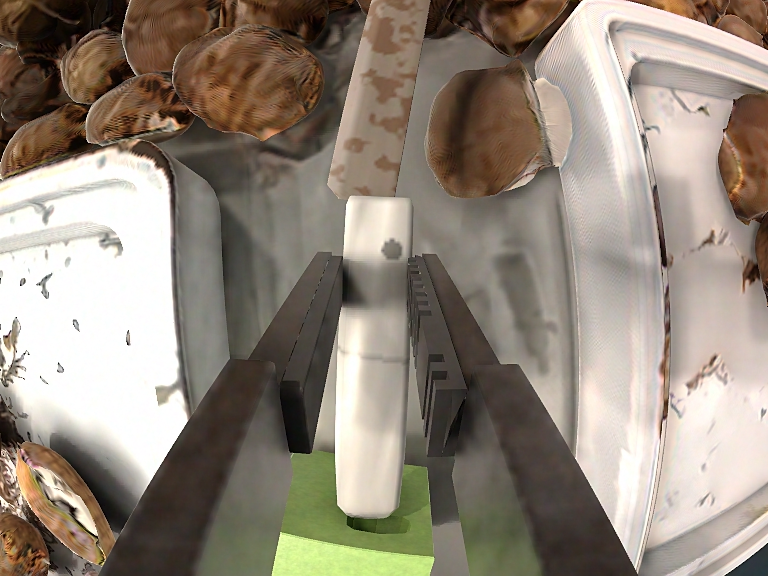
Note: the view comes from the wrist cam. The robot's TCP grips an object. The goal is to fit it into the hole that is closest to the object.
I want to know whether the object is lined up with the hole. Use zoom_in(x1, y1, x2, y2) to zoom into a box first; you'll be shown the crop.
zoom_in(280, 250, 570, 540)
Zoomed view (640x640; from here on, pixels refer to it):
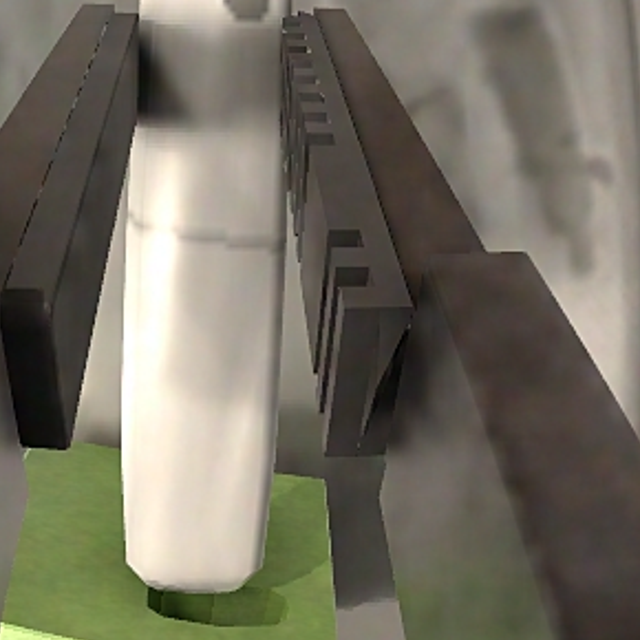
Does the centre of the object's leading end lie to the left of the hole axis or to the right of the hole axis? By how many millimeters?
left, 4.0 mm
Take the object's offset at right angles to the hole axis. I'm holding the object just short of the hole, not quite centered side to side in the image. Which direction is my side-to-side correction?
Rightward.
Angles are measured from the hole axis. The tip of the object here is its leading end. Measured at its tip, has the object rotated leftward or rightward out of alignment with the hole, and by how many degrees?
Rightward, 4°
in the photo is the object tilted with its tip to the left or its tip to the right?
right
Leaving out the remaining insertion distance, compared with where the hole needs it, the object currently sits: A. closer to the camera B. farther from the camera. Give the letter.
B
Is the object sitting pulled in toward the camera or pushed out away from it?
Pushed out away from the camera, 1.9 mm.
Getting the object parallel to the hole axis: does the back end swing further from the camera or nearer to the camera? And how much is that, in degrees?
further, 7°
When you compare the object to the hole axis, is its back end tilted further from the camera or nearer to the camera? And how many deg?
nearer, 7°
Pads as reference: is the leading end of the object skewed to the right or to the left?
left
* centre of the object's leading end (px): (193, 584)
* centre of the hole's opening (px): (218, 603)
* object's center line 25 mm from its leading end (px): (199, 452)
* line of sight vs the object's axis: 46°
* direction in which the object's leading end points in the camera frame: [-0.05, 0.98, 0.17]
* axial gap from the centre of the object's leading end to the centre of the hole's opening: 1.4 mm
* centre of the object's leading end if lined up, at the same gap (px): (219, 596)
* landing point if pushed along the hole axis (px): (192, 591)
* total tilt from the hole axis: 8°
